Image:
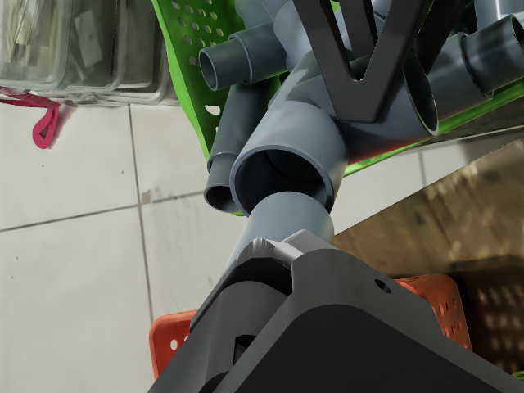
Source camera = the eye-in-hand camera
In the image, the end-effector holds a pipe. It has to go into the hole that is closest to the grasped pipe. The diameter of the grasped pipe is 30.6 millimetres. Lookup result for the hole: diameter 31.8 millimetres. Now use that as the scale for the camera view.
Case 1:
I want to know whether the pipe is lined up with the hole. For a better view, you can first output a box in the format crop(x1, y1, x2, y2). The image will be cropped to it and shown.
crop(240, 130, 470, 360)
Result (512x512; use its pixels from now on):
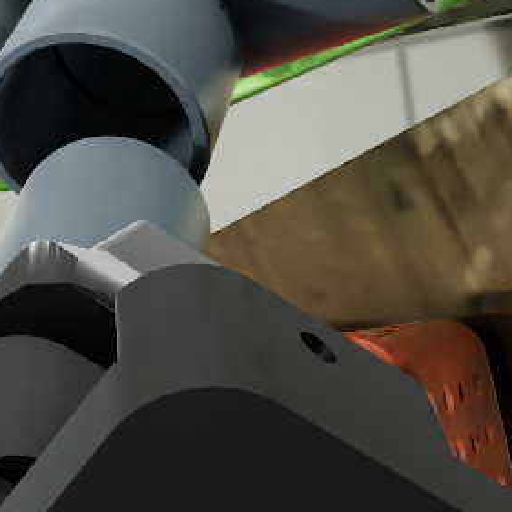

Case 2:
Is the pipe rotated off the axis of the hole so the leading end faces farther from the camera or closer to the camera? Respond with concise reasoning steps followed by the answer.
Leading end at (112, 228)
10 mm back along its center line: (105, 253)
If it were straight, that would be at (95, 267)
The difference has a component of 14.4 px closer to the camera
At about 5.03 px/mm, that's 14.4 / 5.03 = 2.9 mm
Its tail end leans asin(2.9 / 10) = 17° that way, so its leading end points farther from the camera
Final answer: Farther

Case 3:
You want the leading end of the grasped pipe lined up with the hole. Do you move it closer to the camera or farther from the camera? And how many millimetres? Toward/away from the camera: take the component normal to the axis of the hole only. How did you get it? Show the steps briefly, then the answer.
Leading end at (112, 228), hole at (90, 136)
Gap along the axis ≈ 7.2 mm
Pushed straight in, it lands at (123, 201)
Its miss has a component of 46.4 px farther from the camera
Scale that way ≈ 5.0 px/mm
Offset = 46.4 / 5.0 = 9.3 mm
Final answer: 9.3 mm closer

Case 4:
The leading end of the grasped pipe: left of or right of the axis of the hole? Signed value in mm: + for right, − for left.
+9.0
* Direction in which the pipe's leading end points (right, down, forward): [0.15, -0.33, 0.93]
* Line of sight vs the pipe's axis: 23 degrees
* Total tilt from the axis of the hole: 17 degrees
